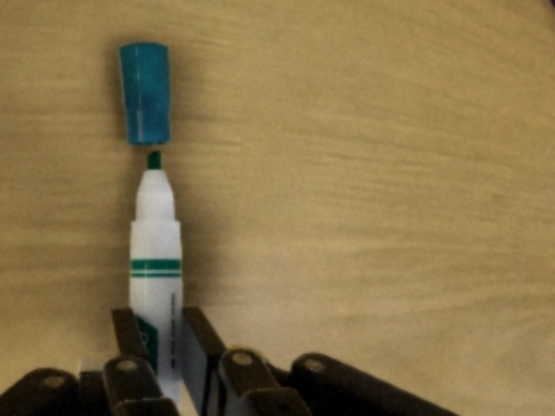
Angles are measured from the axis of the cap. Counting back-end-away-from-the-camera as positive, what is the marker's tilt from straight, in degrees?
-9.6 degrees
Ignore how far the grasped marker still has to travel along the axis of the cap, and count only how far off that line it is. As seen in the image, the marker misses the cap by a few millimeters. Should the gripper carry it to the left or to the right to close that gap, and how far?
To the left, 1.7 mm
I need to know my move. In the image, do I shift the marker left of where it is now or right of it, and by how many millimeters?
Left of it, 1.7 mm
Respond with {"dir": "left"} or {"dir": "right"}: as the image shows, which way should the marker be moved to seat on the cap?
{"dir": "left"}
